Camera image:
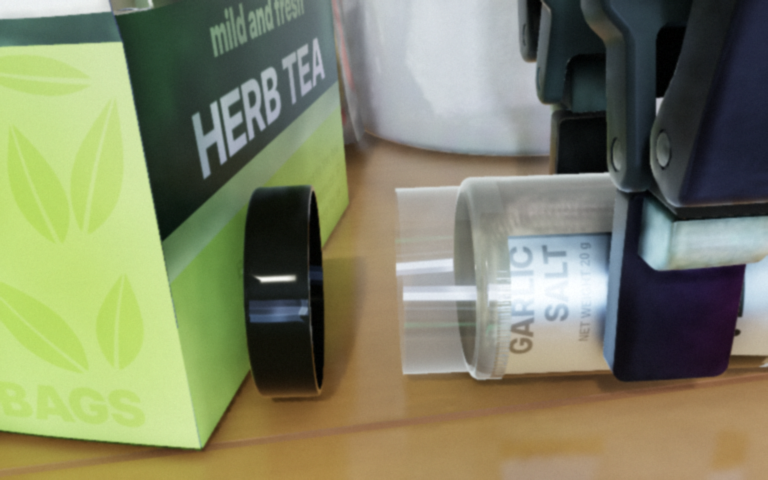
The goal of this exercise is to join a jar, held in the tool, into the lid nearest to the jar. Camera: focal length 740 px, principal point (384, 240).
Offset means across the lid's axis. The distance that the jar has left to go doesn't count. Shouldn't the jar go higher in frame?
No
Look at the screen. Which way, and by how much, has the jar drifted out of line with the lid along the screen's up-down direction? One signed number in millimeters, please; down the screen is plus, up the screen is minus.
-1.2 mm
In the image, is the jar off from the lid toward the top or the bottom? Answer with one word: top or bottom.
top
